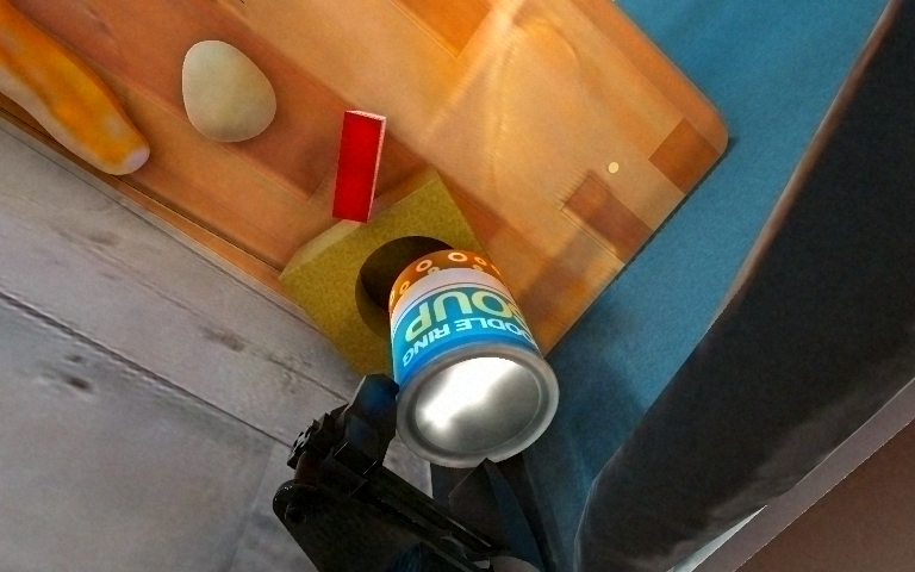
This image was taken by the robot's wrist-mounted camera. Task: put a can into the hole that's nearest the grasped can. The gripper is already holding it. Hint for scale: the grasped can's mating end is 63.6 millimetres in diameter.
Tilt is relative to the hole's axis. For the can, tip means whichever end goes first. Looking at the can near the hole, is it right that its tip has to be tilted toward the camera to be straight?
No
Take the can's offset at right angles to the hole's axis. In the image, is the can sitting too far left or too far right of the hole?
Right
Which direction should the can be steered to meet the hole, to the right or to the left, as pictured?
It should be steered to the left.
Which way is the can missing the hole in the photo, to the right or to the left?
It's missing it to the right.
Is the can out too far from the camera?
Yes
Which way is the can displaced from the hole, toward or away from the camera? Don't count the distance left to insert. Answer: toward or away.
away
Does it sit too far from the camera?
Yes.
